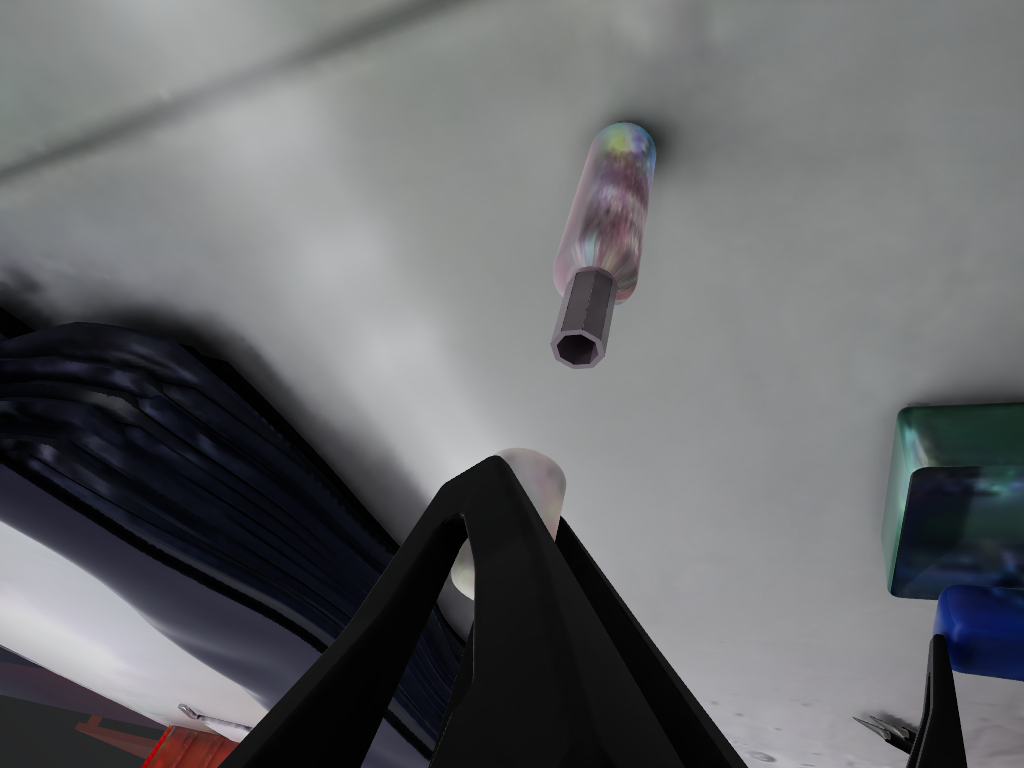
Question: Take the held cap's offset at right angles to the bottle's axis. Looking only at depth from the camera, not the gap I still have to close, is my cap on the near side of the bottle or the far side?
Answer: It's on the far side.

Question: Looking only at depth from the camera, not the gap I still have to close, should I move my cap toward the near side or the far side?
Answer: Toward the near side.

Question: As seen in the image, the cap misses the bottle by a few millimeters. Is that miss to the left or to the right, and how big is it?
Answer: To the left, 4.2 mm

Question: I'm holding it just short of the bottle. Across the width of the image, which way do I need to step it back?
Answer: To the right.

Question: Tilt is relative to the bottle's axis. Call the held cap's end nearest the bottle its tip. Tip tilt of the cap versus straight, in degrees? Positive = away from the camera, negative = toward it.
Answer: +3°

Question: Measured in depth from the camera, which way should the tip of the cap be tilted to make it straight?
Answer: Toward the camera
